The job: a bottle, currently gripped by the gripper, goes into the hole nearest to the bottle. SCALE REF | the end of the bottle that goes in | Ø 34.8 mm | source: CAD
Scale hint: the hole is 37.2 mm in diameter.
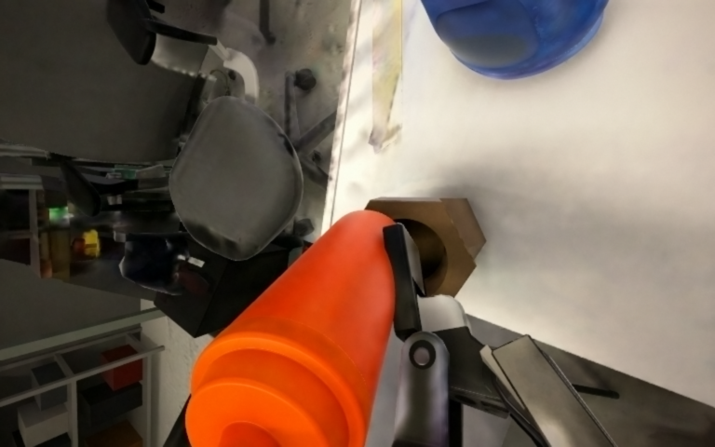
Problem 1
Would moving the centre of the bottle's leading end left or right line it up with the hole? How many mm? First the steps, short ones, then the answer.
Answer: Leading end at [367, 248], hole at [403, 261]
Gap along the axis ≈ 2.9 mm
Pushed straight in, it lands at [368, 247]
Its miss has a component of 34.8 px left
Scale that way ≈ 2.3 px/mm
Offset = 34.8 / 2.3 = 15.1 mm
Answer: right, 15.1 mm
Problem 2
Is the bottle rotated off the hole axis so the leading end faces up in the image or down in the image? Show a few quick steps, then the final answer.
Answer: Leading end at [367, 248]
50 mm back along its center line: [332, 310]
If it were straight, that would be at [336, 282]
The difference has a component of 29.5 px down in the image
At about 3.42 px/mm, that's 29.5 / 3.42 = 8.6 mm
Its tail end leans asin(8.6 / 50) = 10° that way, so its leading end points up in the image
Answer: up
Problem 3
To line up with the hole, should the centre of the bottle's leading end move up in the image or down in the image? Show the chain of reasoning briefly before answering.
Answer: Leading end at [367, 248], hole at [403, 261]
Gap along the axis ≈ 2.9 mm
Pushed straight in, it lands at [368, 247]
Its miss has a component of 13.1 px up in the image
Scale that way ≈ 2.27 px/mm
Offset = 13.1 / 2.27 = 5.8 mm
Answer: down
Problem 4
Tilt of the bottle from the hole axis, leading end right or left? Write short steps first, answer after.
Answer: Leading end at [367, 248]
50 mm back along its center line: [332, 310]
If it were straight, that would be at [336, 282]
The difference has a component of 4.9 px left
At about 3.42 px/mm, that's 4.9 / 3.42 = 1.4 mm
Its tail end leans asin(1.4 / 50) = 2° that way, so its leading end points right
Answer: right
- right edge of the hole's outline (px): [448, 263]
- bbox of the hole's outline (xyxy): [360, 218, 447, 303]
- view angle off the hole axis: 14°
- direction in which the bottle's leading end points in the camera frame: [0.23, -0.28, 0.93]
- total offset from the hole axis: 16.2 mm
